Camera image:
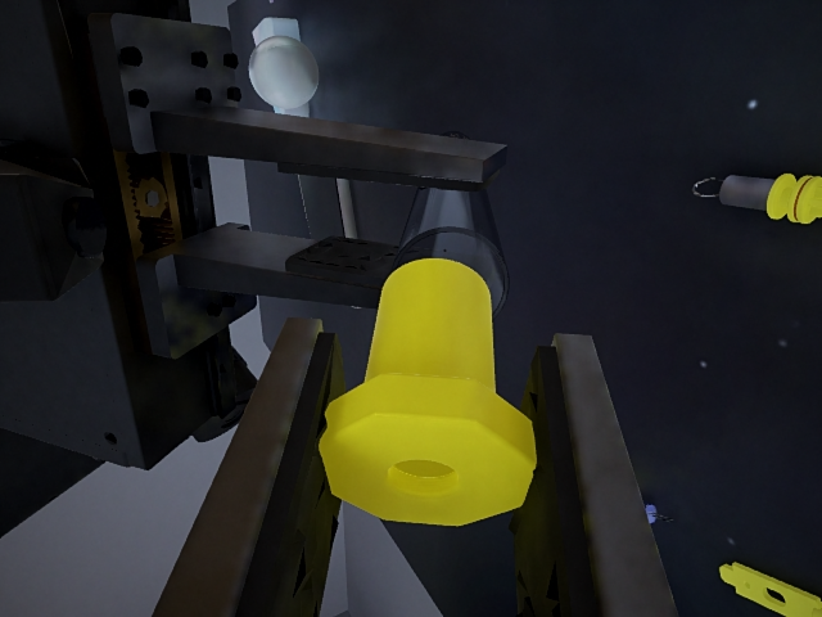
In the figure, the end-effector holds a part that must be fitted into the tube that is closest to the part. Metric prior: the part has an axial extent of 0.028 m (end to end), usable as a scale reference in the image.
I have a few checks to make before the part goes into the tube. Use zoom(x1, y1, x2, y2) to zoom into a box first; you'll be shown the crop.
zoom(270, 130, 620, 480)
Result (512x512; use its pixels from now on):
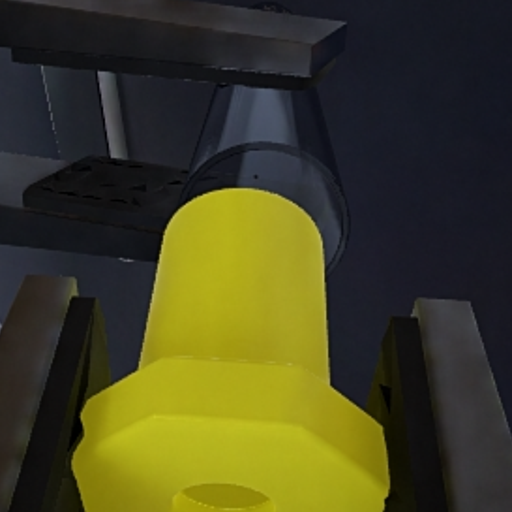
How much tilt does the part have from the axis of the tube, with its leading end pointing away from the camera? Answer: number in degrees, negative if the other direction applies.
-20
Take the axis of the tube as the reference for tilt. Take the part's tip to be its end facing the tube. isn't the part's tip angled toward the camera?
yes
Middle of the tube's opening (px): (261, 228)
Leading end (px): (242, 247)
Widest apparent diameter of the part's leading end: 159 px
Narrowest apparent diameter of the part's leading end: 116 px
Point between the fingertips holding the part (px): (237, 393)
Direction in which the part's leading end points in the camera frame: [0.08, -0.70, 0.71]
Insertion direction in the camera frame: [0.08, -0.41, 0.91]
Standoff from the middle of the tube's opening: 5.8 mm
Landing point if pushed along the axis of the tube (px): (244, 226)
